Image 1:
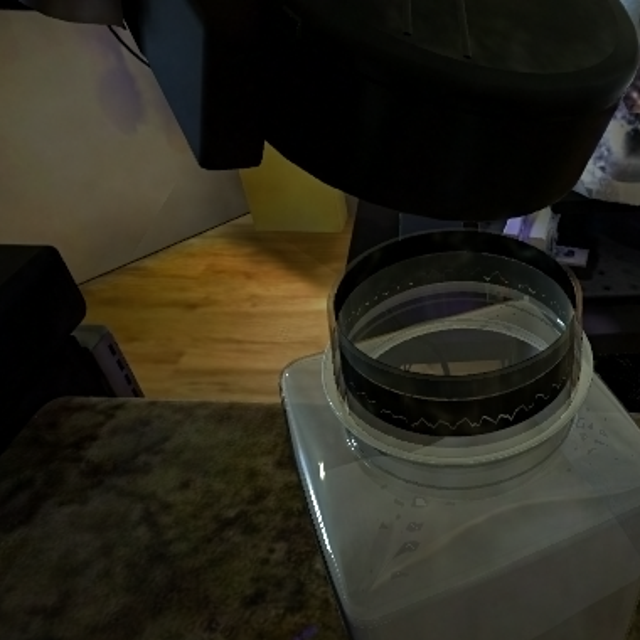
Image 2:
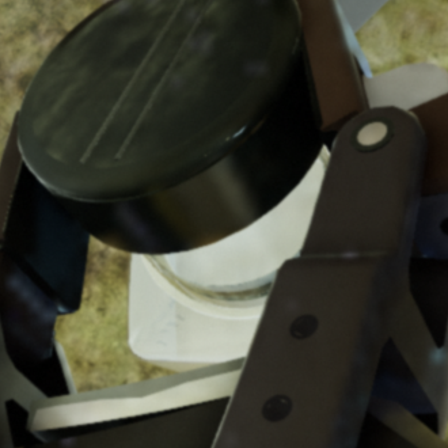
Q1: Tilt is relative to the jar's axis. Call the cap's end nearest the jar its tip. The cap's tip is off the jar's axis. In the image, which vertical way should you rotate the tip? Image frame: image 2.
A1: Up
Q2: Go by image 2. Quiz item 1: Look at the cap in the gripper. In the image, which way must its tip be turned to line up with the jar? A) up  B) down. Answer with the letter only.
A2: A
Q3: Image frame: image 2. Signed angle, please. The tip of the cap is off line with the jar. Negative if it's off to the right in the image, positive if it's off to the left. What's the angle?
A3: -11°
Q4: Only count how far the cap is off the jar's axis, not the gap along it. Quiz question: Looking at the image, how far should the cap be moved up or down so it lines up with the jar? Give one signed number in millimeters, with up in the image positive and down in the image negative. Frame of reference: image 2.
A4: +1.5 mm
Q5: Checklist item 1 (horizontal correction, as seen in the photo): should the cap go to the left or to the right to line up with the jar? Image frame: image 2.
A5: Left
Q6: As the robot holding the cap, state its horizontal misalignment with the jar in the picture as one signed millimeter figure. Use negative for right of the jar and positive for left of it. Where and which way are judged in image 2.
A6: -3.8 mm
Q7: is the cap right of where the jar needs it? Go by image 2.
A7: yes
